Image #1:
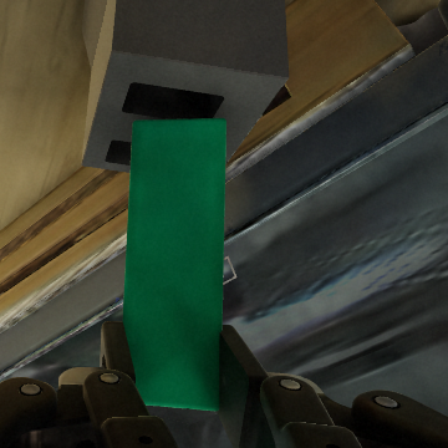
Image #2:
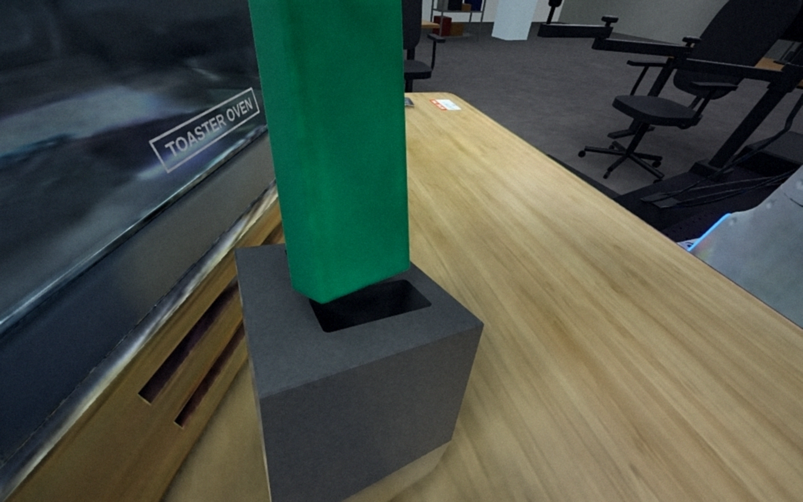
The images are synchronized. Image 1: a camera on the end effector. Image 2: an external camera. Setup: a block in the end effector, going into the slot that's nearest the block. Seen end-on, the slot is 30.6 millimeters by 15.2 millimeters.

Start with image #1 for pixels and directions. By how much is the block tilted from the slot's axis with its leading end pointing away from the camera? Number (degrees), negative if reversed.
-12
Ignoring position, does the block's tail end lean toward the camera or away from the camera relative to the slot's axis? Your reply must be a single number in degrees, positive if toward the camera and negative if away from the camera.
-12
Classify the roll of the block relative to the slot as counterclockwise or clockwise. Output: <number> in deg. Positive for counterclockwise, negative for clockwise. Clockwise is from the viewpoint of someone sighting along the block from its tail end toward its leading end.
+16
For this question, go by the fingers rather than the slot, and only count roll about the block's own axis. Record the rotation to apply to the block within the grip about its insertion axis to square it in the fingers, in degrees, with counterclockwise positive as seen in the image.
-11°
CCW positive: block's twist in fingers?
+11°
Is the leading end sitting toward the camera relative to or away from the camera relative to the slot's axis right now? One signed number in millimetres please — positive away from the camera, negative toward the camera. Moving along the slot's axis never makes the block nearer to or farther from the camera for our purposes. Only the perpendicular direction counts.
+4.4
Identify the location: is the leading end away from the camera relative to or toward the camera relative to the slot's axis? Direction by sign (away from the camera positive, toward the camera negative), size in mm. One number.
+4.4
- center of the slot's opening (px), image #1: (171, 104)
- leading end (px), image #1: (178, 126)
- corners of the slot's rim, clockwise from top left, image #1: (131, 81), (225, 96), (208, 125), (120, 111)
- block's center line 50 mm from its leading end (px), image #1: (173, 275)
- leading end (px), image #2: (355, 279)
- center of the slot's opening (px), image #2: (371, 301)
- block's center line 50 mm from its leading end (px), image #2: (336, 66)
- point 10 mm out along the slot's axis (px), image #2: (374, 269)
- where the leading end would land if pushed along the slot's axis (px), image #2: (354, 297)
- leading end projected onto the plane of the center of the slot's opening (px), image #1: (178, 112)
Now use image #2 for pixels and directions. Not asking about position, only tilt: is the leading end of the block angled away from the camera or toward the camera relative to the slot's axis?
toward
